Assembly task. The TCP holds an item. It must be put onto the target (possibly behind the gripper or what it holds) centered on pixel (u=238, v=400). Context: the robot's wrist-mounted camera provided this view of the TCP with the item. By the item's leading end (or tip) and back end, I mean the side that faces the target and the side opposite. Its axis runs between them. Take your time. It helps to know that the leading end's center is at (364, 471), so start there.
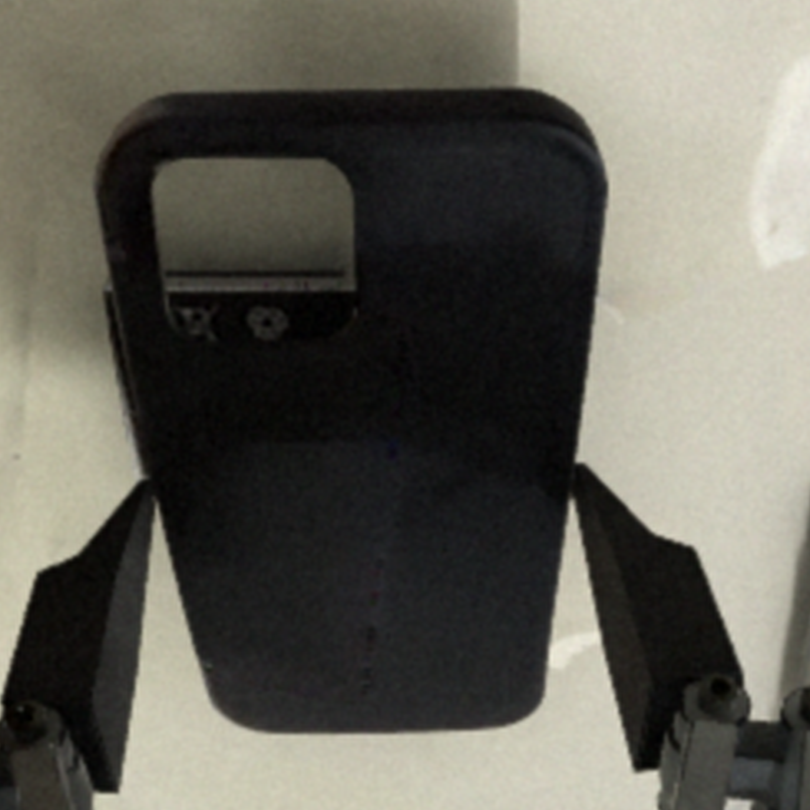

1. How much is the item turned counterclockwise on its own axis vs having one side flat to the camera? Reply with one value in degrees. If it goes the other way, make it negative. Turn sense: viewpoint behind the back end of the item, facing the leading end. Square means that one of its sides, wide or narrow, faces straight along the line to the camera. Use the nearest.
2
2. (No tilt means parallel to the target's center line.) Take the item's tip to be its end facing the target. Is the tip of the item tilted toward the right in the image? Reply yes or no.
no
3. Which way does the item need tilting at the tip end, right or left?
Right
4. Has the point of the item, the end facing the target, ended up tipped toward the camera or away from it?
Toward the camera
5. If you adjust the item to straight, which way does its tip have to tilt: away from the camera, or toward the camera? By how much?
Away from the camera, 7 degrees
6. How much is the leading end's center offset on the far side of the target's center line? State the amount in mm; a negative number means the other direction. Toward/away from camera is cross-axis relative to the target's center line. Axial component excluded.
-5.6
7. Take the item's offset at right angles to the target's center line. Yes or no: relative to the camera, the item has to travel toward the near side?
No
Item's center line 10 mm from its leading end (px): (365, 512)
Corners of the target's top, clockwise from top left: (96, 284), (360, 285), (371, 501), (135, 495)
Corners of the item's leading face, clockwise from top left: (91, 94), (599, 76), (535, 684), (223, 695)
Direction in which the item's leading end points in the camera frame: [-0.04, -0.48, 0.88]
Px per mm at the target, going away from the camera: 3.9
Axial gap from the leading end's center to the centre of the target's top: 22.9 mm
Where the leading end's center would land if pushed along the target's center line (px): (370, 400)
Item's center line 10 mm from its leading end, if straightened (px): (361, 506)
